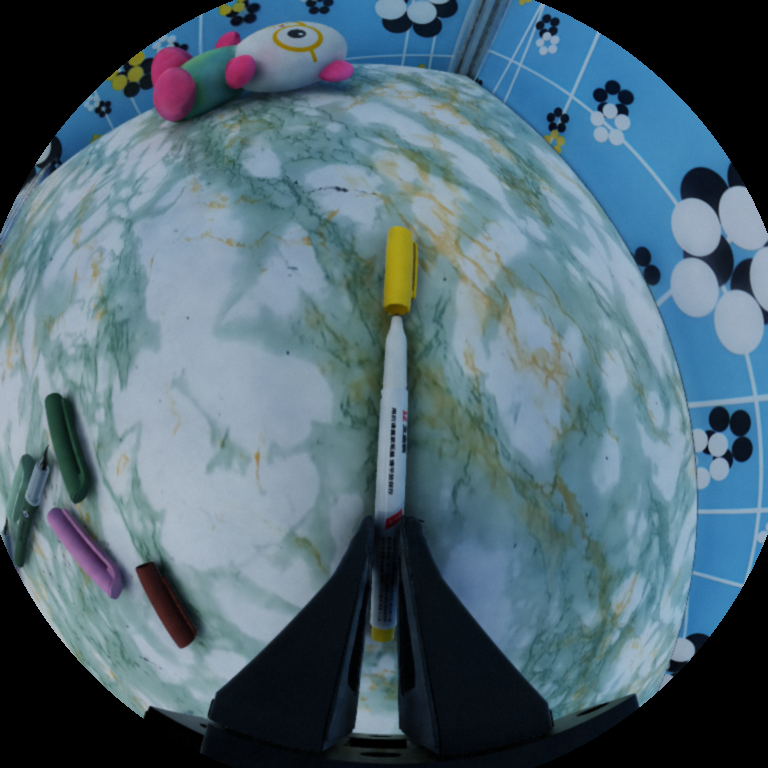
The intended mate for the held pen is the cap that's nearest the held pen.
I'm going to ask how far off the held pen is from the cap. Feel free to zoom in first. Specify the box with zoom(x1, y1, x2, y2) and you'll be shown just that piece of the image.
zoom(330, 290, 430, 390)
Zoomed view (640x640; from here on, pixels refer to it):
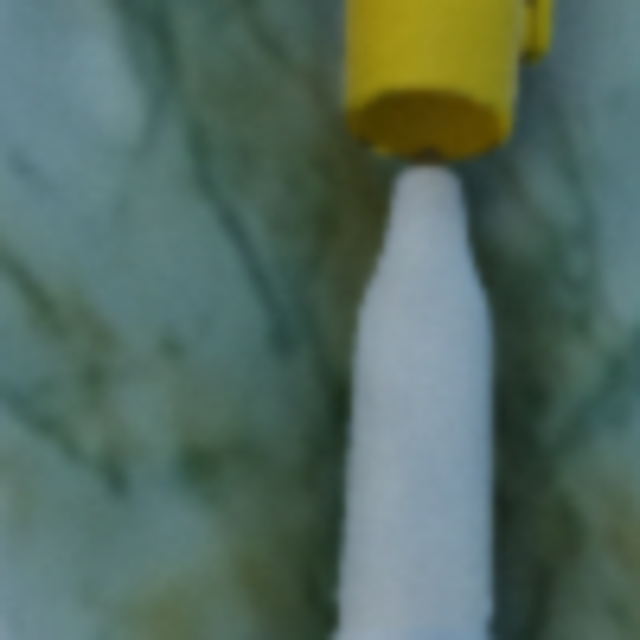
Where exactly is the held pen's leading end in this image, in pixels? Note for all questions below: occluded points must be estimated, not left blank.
(429, 148)
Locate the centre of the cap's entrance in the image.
(428, 125)
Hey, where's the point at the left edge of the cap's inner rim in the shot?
(354, 122)
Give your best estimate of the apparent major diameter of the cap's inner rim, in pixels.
148
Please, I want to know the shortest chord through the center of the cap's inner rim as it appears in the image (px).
68
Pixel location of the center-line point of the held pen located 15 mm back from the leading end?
(422, 363)
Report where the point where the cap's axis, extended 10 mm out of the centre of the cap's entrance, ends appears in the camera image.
(420, 270)
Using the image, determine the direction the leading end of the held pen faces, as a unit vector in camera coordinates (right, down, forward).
[0.04, -0.97, 0.25]
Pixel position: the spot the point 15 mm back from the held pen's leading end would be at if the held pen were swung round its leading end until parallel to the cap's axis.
(418, 366)
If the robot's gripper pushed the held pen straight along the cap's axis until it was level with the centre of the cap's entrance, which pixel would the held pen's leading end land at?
(429, 140)
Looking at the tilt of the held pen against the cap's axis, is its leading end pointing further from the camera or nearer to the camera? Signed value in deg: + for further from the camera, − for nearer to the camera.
2
